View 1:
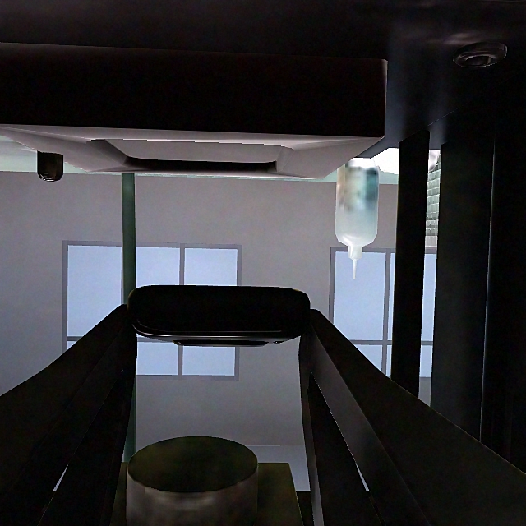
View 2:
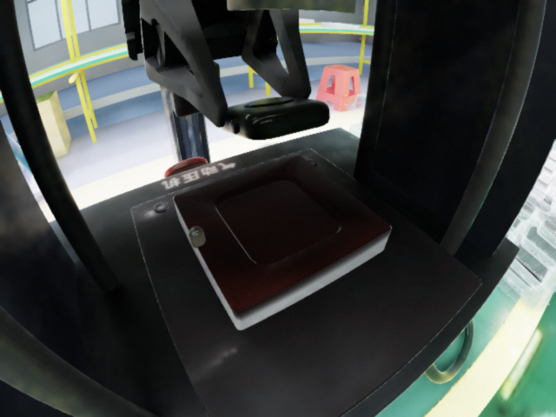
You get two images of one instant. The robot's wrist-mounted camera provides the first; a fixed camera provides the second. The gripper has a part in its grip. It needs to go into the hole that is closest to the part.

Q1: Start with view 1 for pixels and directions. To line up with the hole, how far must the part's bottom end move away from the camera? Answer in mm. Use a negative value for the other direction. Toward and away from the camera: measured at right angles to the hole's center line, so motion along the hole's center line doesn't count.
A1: 16.0
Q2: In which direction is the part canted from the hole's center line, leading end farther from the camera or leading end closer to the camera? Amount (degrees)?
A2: 13 deg farther
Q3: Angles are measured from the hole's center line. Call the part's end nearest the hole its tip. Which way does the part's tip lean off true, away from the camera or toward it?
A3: Away
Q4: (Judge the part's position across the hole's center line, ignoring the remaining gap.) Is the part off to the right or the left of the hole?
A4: It's off to the right.
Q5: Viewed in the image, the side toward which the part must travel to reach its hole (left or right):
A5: Left
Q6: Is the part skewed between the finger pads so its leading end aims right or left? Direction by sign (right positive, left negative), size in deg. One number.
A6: 0
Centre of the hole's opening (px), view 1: (197, 159)
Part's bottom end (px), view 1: (221, 297)
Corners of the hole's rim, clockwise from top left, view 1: (75, 137), (298, 145), (279, 173), (127, 169)
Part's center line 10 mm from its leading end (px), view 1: (220, 339)
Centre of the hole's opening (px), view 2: (276, 210)
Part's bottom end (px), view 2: (272, 125)
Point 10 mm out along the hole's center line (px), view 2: (276, 193)
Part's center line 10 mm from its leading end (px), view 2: (269, 103)
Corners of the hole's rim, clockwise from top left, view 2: (208, 198), (288, 170), (351, 224), (257, 270)
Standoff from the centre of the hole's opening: 34.9 mm
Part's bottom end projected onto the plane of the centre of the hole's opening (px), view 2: (273, 188)
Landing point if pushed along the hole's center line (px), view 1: (224, 150)
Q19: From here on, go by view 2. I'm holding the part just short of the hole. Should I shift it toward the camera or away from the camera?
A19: I should shift it toward the camera.
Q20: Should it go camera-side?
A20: Yes.
